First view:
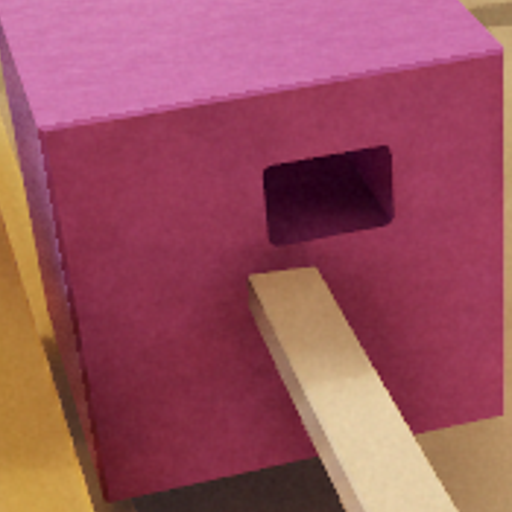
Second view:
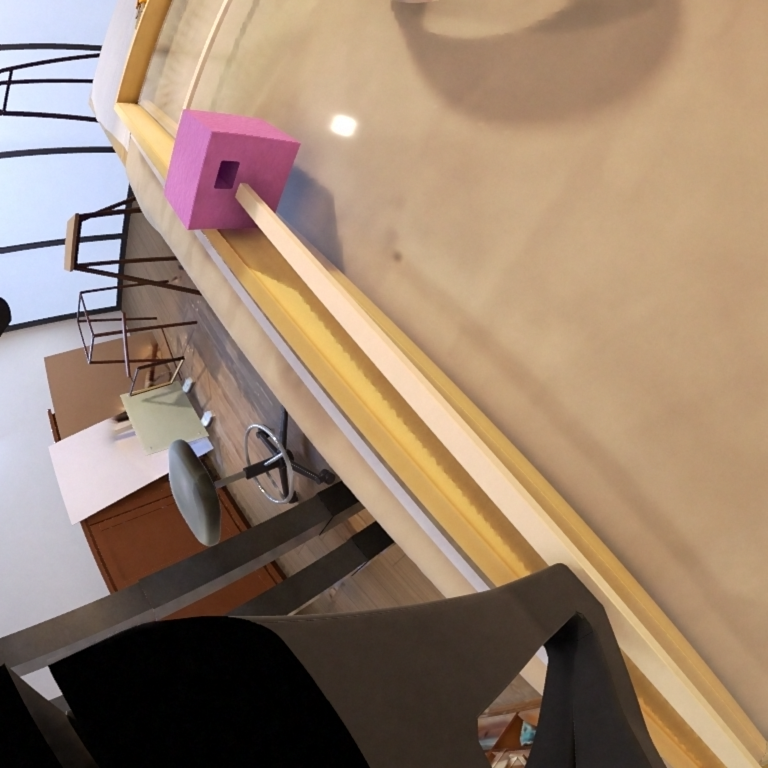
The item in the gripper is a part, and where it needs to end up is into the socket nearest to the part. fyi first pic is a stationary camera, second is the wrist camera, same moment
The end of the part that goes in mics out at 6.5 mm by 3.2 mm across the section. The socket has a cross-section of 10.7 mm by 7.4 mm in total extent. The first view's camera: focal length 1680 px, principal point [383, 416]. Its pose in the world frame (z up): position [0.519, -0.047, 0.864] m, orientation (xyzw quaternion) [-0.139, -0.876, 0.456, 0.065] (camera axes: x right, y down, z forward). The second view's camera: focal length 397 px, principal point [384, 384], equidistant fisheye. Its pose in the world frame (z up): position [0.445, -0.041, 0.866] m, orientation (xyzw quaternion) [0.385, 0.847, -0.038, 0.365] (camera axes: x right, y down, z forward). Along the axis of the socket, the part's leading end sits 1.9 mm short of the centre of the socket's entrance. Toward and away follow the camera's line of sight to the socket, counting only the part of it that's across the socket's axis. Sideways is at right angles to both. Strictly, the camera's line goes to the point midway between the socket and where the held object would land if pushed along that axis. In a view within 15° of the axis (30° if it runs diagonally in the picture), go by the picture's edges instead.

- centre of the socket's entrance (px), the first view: [329, 196]
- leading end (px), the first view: [282, 287]
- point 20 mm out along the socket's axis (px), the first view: [407, 319]
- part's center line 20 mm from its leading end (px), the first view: [357, 409]
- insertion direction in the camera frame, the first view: [-0.30, -0.54, 0.78]
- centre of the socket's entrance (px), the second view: [226, 175]
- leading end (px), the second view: [241, 190]
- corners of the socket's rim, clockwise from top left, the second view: [221, 160], [240, 161], [232, 189], [213, 188]
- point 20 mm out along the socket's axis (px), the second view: [250, 198]
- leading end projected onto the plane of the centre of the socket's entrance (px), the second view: [239, 188]
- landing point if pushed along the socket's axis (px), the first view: [276, 276]

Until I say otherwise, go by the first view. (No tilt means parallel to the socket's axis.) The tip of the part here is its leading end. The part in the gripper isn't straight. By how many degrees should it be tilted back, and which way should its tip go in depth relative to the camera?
2.1°, tip toward the camera

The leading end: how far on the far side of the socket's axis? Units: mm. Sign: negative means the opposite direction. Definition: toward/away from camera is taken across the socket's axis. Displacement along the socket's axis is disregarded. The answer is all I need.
4.1

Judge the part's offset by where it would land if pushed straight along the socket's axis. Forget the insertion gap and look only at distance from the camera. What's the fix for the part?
Move it toward the camera.

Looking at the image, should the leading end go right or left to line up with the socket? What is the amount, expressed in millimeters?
7.0 mm right

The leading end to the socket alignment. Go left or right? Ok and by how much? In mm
7.0 mm right

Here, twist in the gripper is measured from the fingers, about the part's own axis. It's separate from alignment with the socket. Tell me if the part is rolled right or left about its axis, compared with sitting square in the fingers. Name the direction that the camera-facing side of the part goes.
left

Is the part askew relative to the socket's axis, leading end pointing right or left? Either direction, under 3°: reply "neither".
neither

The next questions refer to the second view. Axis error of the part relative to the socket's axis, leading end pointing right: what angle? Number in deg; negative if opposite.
0.7
